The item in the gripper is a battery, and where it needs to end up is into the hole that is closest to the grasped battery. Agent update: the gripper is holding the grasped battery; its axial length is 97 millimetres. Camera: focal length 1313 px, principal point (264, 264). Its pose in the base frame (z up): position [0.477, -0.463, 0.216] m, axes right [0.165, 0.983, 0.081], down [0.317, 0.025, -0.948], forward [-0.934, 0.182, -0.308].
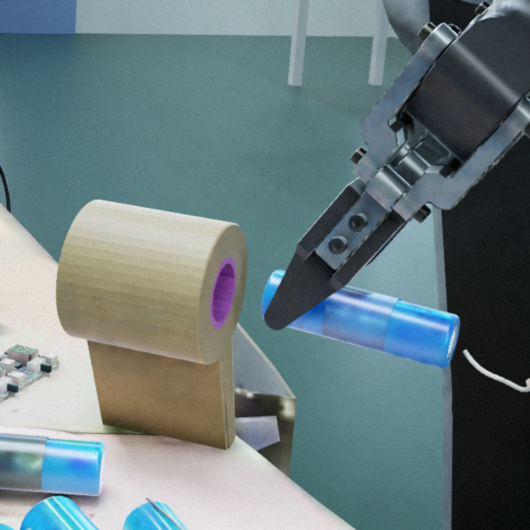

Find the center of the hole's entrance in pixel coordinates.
(223, 294)
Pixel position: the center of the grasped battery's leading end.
(270, 294)
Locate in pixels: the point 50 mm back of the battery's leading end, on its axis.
(412, 331)
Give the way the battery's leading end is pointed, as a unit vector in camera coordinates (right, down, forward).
[-0.92, -0.24, 0.30]
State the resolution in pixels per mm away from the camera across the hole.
0.9
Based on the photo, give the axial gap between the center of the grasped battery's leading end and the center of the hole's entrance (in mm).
16.2 mm
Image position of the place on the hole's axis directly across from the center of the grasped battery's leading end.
(268, 302)
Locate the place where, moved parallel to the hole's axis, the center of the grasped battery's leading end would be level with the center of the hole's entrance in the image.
(225, 286)
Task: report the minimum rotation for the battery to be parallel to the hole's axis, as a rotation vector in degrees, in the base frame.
[3, -2, 2]
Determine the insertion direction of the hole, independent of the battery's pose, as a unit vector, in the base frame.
[-0.47, -0.88, 0.00]
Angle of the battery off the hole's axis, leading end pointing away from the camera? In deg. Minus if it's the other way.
1
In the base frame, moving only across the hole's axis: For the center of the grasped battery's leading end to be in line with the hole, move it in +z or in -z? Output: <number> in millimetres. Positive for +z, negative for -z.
-2.6
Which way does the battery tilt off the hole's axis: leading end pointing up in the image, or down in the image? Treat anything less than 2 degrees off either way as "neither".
up
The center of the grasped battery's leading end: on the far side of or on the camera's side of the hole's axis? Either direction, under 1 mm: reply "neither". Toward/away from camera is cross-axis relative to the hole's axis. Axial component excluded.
neither
